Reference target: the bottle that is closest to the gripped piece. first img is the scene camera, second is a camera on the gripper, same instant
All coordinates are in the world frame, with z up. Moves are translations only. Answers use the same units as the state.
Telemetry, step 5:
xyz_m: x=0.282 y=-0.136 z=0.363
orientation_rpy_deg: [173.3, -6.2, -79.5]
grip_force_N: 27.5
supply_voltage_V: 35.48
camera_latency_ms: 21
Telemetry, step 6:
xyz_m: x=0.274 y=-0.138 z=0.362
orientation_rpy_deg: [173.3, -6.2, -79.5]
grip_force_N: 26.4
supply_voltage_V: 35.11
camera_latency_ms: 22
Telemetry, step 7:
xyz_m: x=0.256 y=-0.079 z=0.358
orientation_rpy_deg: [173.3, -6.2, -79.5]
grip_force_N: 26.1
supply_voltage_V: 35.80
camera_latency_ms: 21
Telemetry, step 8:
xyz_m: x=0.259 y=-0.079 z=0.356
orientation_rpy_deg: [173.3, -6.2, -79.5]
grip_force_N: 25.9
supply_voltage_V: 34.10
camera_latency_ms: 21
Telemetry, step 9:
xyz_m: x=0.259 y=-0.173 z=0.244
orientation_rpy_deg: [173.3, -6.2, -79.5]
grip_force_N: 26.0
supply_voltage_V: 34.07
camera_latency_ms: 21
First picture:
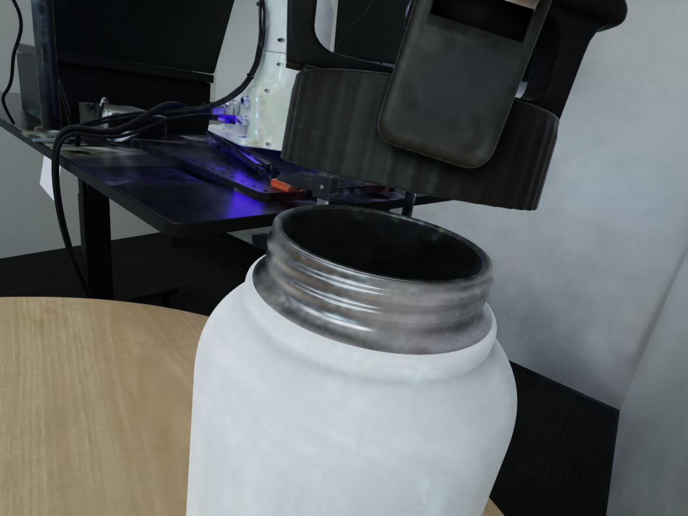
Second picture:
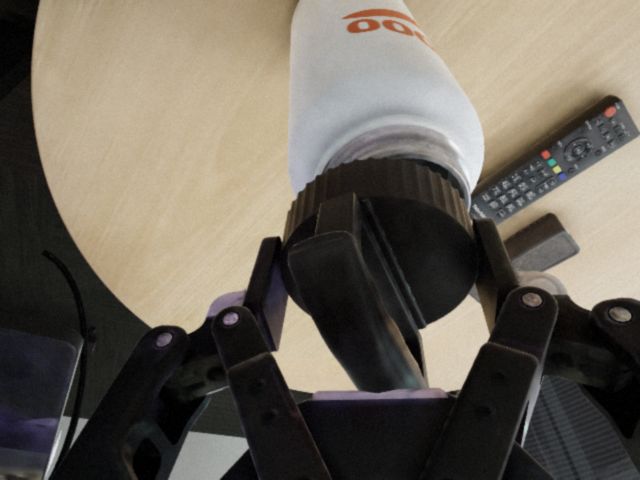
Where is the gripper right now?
x=0.259 y=-0.173 z=0.244
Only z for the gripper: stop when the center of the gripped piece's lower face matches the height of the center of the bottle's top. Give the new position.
x=0.259 y=-0.173 z=0.231
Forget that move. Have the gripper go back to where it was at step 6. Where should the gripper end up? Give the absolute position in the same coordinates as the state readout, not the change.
x=0.274 y=-0.138 z=0.362
